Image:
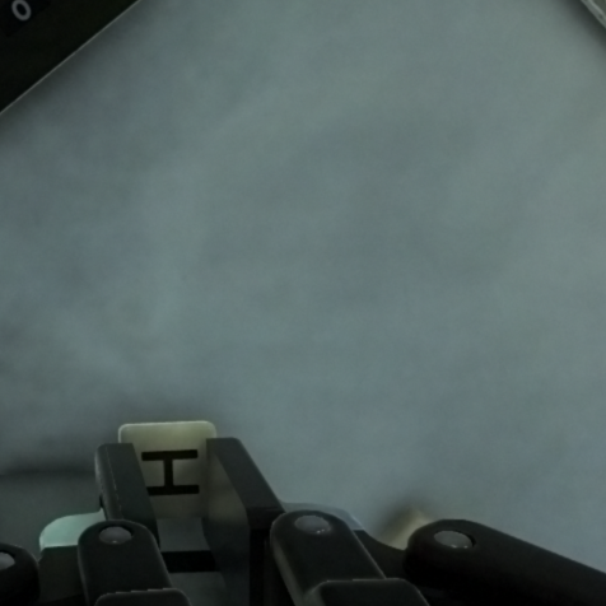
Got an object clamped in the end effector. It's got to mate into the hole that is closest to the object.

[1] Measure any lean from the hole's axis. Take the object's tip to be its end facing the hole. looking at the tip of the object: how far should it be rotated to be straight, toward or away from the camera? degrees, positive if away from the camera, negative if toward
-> +26°
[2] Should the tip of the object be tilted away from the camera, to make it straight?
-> Yes
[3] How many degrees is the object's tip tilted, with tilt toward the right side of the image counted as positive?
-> 4°
